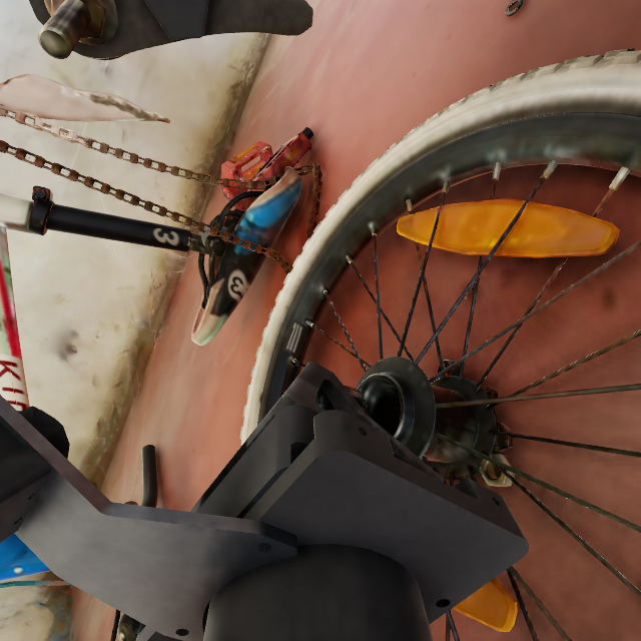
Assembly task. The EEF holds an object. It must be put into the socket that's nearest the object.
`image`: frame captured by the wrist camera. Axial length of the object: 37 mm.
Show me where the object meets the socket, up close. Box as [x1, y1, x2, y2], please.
[300, 350, 430, 480]
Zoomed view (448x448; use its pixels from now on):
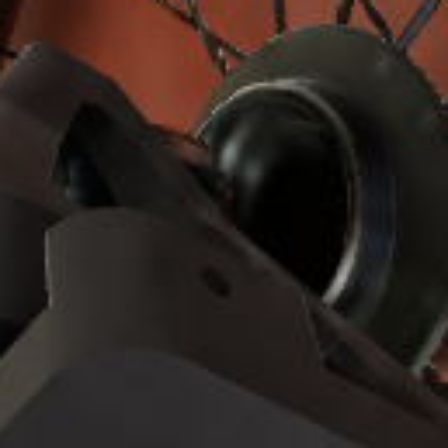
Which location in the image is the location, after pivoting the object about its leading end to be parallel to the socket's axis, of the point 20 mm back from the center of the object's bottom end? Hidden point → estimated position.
(70, 190)
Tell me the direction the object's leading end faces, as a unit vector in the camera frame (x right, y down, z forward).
[0.73, 0.27, 0.63]
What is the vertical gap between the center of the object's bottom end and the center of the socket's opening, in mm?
2.9 mm
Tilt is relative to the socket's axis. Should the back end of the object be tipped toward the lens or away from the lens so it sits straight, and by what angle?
Away from the lens, 6°
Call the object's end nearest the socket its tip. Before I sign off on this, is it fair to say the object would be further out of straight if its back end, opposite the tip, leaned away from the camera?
No
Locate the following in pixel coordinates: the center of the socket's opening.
(255, 212)
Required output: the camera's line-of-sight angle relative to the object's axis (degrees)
43°
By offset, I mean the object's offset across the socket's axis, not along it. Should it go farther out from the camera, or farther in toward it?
Farther in toward the camera, 13.4 mm.
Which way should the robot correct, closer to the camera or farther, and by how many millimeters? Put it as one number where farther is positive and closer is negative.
-13.4 mm
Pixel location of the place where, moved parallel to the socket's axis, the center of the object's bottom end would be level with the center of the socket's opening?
(192, 213)
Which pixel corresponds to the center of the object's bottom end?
(177, 210)
